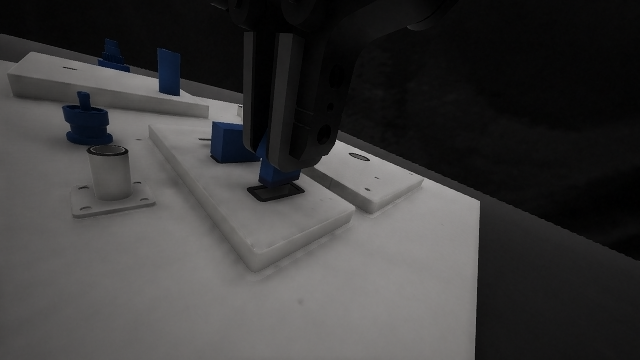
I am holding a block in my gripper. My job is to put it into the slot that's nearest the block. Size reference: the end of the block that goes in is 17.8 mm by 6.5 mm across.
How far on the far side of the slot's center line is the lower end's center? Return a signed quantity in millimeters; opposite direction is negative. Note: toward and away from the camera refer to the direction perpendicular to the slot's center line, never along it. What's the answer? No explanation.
0
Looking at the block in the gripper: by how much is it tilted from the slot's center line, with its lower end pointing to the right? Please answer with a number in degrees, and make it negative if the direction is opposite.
1
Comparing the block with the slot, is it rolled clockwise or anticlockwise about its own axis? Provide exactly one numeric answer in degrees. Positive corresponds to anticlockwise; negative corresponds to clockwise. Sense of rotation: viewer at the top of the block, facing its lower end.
10
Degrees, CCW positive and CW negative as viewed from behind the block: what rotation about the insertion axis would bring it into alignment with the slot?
-10°
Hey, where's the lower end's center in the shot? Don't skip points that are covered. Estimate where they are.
[280, 180]
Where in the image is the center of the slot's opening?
[277, 190]
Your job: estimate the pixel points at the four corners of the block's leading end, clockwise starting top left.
[257, 181], [288, 174], [298, 179], [269, 188]
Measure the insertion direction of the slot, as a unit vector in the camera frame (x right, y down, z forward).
[-0.27, 0.89, 0.37]
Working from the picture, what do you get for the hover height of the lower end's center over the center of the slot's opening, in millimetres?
4 mm
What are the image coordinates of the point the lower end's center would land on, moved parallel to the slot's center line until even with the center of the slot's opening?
[278, 189]
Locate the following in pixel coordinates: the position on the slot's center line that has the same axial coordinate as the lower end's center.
[279, 180]
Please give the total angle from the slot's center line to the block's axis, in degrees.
1 deg
